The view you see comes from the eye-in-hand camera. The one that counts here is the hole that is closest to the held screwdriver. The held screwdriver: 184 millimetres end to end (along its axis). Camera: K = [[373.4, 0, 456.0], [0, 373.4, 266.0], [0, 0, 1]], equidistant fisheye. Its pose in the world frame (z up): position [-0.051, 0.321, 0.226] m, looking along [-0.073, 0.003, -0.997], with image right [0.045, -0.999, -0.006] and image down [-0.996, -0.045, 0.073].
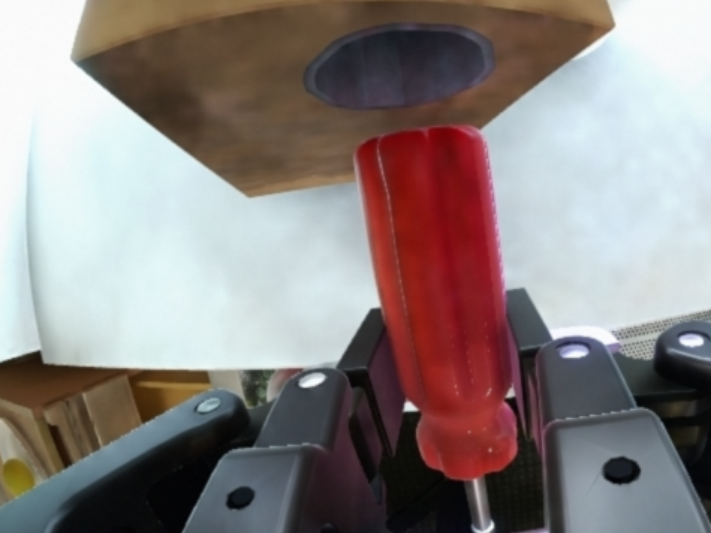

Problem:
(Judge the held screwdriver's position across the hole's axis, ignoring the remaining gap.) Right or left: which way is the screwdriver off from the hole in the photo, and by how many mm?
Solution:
Right, 1.9 mm

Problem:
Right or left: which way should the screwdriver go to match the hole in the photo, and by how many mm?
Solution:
Left, 1.9 mm

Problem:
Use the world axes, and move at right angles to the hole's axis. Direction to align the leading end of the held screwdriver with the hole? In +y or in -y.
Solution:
+y

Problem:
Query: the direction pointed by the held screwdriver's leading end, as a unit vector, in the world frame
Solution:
[0.96, 0.18, 0.19]

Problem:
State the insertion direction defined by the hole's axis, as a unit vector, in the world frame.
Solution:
[0.98, 0.19, 0.00]

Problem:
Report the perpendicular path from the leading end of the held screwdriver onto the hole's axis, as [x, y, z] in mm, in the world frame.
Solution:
[-0.1, 0.7, 14.3]

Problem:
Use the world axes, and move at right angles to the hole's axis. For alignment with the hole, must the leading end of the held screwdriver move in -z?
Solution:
no

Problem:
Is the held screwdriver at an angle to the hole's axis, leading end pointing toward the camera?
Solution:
yes

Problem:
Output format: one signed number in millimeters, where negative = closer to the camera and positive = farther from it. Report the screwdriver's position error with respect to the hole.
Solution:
14.2

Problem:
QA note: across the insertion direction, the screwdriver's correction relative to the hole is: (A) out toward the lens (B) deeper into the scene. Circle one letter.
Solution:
A
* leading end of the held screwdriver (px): (417, 131)
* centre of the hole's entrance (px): (400, 74)
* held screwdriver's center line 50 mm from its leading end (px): (449, 340)
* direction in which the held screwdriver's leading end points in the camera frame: [-0.14, -0.96, -0.26]
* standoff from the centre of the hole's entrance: 7.6 mm
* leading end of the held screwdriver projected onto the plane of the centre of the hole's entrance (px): (413, 100)
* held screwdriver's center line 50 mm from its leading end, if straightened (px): (450, 356)
